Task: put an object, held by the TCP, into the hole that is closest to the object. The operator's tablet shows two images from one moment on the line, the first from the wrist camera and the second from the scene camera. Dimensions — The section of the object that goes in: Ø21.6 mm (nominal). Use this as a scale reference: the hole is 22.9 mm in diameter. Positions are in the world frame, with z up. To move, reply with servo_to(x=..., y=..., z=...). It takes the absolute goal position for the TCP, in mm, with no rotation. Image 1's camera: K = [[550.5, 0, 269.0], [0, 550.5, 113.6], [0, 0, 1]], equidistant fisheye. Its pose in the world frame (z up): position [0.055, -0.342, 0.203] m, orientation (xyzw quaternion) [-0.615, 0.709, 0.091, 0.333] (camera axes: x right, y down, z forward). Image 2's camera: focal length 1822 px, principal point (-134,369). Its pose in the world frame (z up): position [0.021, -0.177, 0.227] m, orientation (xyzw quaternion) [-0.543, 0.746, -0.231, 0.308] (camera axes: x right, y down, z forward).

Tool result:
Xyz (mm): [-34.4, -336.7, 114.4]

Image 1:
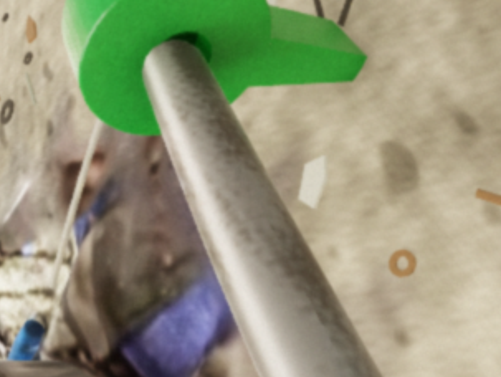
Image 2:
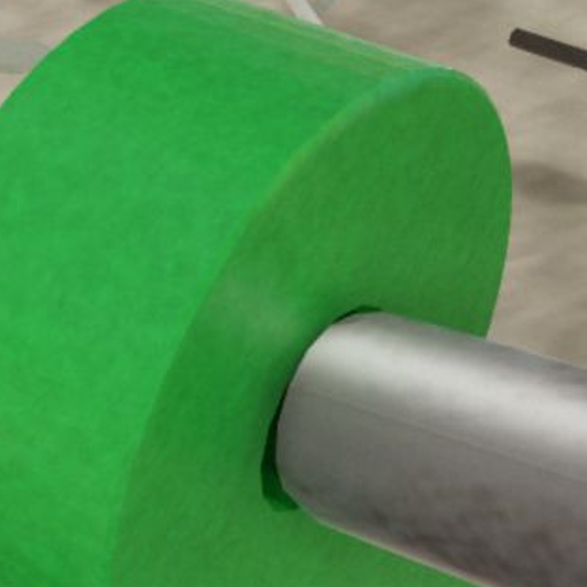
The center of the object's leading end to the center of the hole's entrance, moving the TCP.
servo_to(x=-30.8, y=-337.2, z=110.7)
